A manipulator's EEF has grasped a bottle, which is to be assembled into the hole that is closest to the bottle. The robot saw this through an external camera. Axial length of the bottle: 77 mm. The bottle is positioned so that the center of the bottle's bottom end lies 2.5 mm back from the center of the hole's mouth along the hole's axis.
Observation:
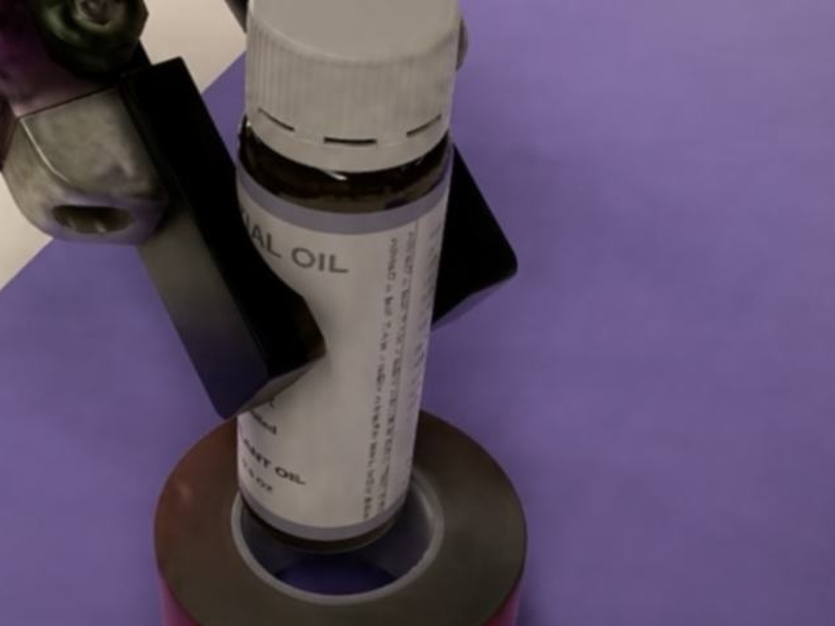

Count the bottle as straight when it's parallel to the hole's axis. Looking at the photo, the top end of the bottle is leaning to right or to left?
right

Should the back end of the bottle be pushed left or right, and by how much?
Left, 2°

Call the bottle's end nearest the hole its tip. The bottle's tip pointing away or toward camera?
away

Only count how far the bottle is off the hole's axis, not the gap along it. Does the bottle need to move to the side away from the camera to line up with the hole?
No

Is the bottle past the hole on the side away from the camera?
Yes

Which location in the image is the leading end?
[322, 489]

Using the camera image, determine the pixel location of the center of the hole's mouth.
[335, 517]

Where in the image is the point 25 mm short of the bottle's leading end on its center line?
[330, 364]

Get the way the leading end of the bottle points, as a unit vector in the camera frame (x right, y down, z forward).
[-0.04, 0.71, 0.71]

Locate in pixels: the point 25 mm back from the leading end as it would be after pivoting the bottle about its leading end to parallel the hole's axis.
[323, 356]

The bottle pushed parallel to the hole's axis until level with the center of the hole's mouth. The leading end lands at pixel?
[322, 502]
